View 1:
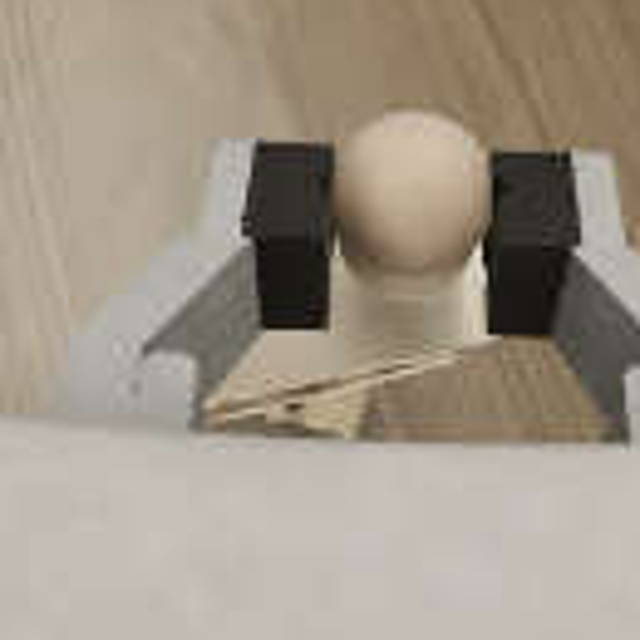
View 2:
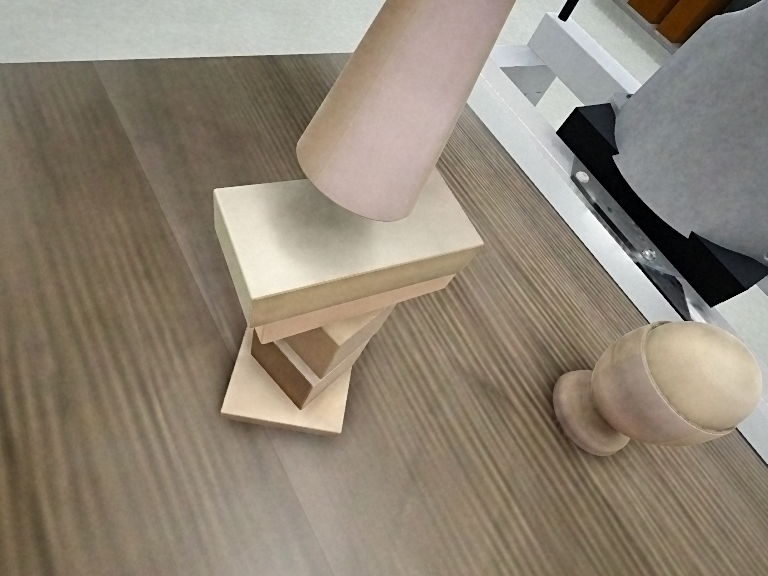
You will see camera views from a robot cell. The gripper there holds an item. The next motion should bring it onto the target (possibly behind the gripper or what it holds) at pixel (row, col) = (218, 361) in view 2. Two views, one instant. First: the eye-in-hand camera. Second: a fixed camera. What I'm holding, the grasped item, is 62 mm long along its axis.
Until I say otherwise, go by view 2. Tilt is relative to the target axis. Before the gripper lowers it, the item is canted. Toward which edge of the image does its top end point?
Right
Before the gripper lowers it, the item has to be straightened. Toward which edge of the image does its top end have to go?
Left
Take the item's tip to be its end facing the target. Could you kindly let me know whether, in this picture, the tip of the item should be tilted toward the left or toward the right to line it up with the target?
The tip should be tilted toward the right.
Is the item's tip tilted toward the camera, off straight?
Yes.
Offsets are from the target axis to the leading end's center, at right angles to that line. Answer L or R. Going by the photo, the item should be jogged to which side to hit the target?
R
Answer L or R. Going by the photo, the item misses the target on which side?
L
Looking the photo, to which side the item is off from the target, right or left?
Left
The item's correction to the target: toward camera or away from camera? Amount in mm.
Away from camera, 10.7 mm.
